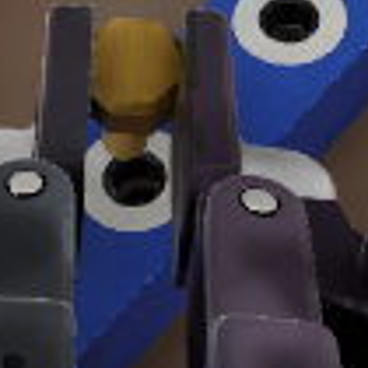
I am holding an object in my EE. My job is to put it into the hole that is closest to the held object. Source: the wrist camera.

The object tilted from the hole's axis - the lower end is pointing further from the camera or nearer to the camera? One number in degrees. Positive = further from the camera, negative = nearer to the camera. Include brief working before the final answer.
Lower end at (124, 142)
30 mm back along its center line: (134, 63)
If it were straight, that would be at (100, 38)
The difference has a component of 29.0 px nearer to the camera
At about 5.41 px/mm, that's 29.0 / 5.41 = 5.4 mm
Its upper end leans asin(5.4 / 30) = 10° that way, so its lower end points further from the camera
Final answer: 10
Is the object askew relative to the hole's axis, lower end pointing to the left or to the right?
Left
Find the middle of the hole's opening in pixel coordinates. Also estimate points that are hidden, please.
(134, 178)
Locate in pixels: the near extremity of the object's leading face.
(128, 162)
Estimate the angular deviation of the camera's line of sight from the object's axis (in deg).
23°
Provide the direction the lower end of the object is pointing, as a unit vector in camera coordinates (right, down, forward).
[0.02, 0.47, 0.88]
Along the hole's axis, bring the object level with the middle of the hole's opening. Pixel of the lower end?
(132, 178)
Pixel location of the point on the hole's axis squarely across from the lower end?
(126, 141)
